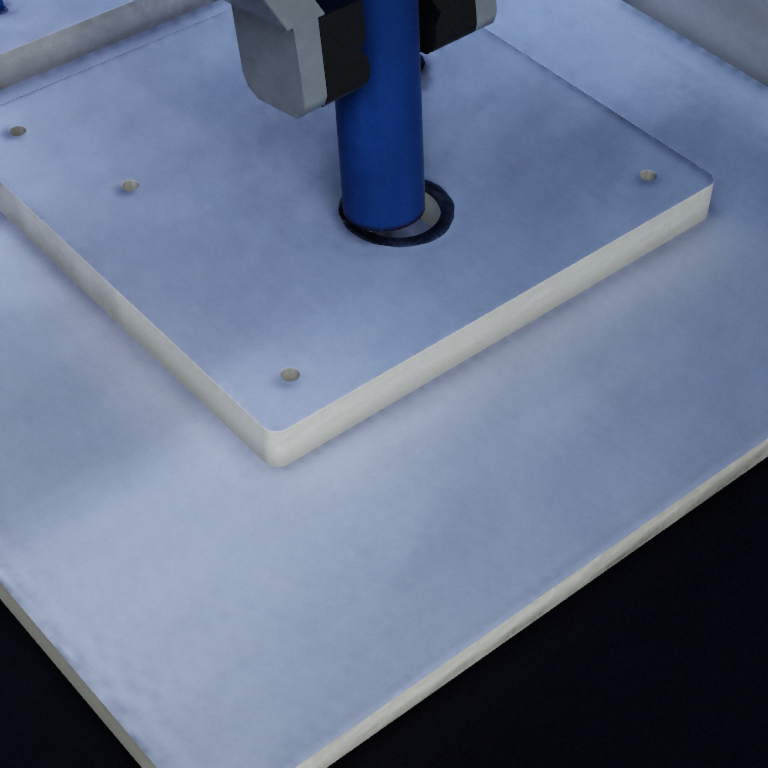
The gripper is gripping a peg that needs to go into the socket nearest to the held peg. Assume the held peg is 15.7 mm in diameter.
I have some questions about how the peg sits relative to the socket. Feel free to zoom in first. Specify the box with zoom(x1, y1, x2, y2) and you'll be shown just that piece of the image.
zoom(180, 0, 630, 450)
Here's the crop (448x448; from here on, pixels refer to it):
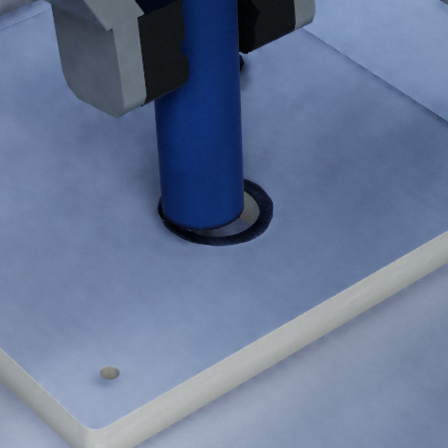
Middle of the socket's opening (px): (215, 208)
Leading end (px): (203, 208)
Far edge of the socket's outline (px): (216, 180)
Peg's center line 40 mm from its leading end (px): (193, 21)
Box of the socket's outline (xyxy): [172, 181, 259, 236]
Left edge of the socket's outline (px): (171, 207)
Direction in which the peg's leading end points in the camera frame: [0.05, 0.74, 0.67]
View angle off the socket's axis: 51°
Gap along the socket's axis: 4 mm
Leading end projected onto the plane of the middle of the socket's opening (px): (202, 222)
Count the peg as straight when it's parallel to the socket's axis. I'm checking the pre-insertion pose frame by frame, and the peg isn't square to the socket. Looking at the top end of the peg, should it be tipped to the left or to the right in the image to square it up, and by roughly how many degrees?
To the right, about 4°
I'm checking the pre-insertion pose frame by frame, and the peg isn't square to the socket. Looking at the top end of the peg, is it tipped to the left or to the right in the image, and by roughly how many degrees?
To the left, about 4°
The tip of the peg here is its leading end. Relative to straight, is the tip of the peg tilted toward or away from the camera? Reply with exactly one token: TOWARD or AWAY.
TOWARD
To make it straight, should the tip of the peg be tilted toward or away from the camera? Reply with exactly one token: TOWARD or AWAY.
AWAY
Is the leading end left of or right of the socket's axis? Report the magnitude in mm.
Left, 2 mm
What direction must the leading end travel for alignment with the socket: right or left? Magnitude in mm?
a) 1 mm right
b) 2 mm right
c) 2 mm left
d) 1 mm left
b
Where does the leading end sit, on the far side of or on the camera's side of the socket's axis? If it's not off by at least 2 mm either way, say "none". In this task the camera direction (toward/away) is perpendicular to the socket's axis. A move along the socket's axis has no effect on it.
Camera's side
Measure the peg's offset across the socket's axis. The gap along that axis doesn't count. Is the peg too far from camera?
No
